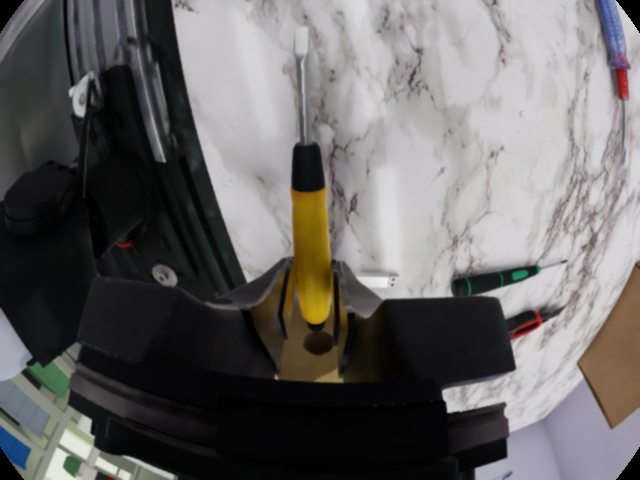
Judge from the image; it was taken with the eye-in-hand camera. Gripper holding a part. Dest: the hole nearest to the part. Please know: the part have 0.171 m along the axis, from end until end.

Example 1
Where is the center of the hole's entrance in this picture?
(318, 342)

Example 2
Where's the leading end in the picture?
(316, 327)

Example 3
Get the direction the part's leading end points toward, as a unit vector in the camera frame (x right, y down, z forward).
[0.03, 0.82, 0.57]

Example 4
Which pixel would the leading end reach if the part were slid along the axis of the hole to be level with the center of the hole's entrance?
(318, 342)

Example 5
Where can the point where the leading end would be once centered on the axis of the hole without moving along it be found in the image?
(316, 327)

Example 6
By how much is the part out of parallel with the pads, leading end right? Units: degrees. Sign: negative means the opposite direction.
+0.7

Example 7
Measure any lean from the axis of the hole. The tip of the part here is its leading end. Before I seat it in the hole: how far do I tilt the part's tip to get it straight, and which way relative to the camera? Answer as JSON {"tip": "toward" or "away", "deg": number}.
{"tip": "toward", "deg": 5.3}

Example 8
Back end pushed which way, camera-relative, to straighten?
Away from the camera.
